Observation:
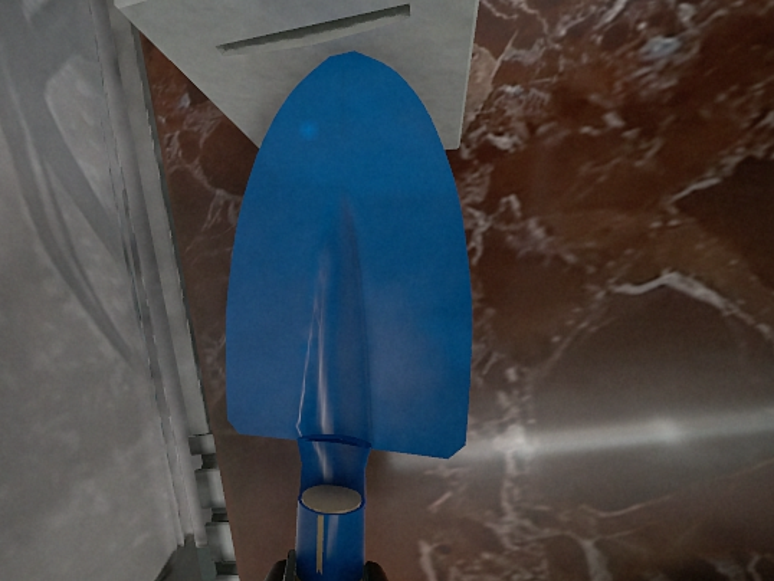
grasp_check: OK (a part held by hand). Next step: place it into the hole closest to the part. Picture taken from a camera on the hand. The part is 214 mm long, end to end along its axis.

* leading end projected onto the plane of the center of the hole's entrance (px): (342, 48)
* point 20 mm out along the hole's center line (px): (304, 127)
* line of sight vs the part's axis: 53°
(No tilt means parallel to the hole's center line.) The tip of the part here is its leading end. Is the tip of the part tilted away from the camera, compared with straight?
Yes
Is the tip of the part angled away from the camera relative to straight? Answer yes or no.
yes
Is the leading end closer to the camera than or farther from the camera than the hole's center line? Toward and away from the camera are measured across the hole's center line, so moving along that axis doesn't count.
farther
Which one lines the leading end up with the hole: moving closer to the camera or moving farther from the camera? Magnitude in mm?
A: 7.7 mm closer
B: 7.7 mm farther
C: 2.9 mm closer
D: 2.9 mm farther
C
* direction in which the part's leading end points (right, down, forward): [0.02, -1.00, -0.05]
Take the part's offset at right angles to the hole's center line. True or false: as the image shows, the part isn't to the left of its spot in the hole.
True
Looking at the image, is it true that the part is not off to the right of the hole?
No
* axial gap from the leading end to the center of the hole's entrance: 1.6 mm
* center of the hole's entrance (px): (308, 36)
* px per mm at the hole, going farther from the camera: 3.5
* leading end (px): (342, 55)
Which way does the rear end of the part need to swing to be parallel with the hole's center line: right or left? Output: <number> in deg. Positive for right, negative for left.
-1
